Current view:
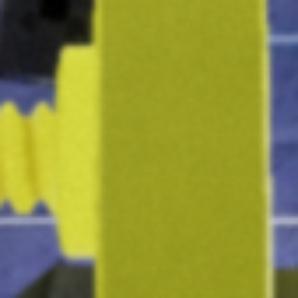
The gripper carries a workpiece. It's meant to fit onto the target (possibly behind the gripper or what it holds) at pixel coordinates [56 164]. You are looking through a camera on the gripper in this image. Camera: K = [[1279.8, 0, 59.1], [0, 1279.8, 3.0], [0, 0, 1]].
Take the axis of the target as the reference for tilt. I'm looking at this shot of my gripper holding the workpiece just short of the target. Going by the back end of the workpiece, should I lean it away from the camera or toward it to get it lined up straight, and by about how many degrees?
Away from the camera, 2°
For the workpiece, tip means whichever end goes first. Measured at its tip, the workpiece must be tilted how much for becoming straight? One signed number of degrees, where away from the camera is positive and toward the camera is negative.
-2°
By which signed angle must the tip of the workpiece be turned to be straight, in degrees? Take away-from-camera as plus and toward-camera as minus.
-2°
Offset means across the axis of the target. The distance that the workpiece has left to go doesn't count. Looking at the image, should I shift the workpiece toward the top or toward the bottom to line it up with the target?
Shift it toward the bottom of the image.
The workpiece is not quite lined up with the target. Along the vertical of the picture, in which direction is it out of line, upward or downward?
Upward
